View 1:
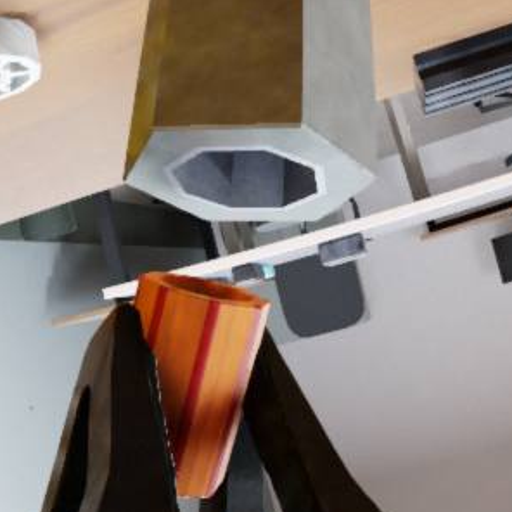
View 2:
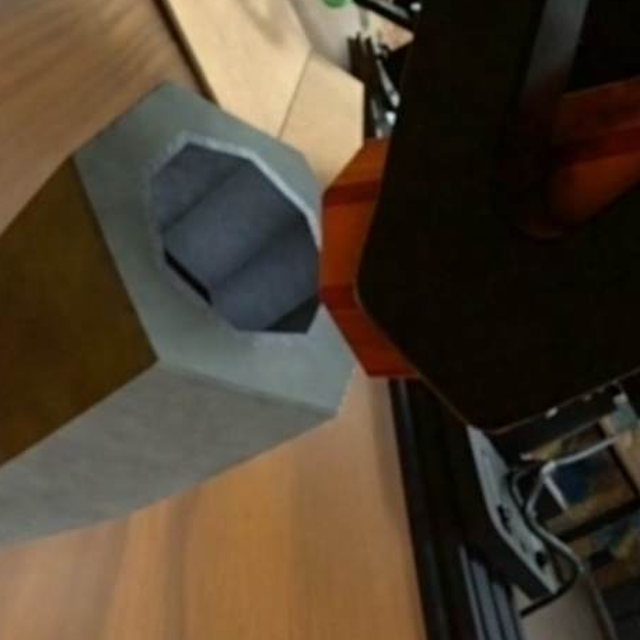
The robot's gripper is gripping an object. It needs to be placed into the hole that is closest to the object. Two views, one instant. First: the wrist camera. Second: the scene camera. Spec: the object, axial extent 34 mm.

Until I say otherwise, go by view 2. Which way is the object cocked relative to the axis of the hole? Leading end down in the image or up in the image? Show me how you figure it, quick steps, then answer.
Leading end at (392, 262)
10 mm back along its center line: (491, 250)
If it were straight, that would be at (474, 203)
The difference has a component of 46.0 px down in the image
At about 11.69 px/mm, that's 46.0 / 11.69 = 3.9 mm
Its back end leans asin(3.9 / 10) = 23° that way, so its leading end points up in the image
=> up

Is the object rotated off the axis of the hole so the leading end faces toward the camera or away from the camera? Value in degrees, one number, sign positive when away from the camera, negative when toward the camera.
8

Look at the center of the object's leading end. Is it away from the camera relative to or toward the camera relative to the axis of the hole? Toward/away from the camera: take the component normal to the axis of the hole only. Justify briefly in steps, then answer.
View 2: leading end at (392, 262), hole at (244, 236)
View 1: leading end at (206, 288), hole at (246, 181)
Let g be the gap along the axis, d the offset away from view 2's camera, and s the offset downward in view 2
s ≈ 10.5 mm
In view 2 it looks 8.7 mm out along the axis: 0.78 g + 0.62 d - 0.05 s = 8.7
In view 1 it looks -5.3 mm across the axis (right is positive): 1.0 d - 0.08 s = -5.3
Solving: g = 15.4 mm, d = -4.5 mm
=> toward

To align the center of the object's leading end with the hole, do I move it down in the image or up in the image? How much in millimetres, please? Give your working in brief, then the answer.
Leading end at (392, 262), hole at (244, 236)
Gap along the axis ≈ 15.4 mm
Pushed straight in, it lands at (284, 334)
Its miss has a component of 102.6 px down in the image
Scale that way ≈ 9.74 px/mm
Offset = 102.6 / 9.74 = 10.5 mm
=> 10.5 mm up
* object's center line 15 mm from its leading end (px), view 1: (186, 372)
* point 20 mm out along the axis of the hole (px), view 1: (237, 303)
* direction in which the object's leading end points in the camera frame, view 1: [0.23, -0.97, 0.00]
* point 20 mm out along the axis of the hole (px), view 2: (375, 130)
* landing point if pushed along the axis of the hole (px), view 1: (214, 202)
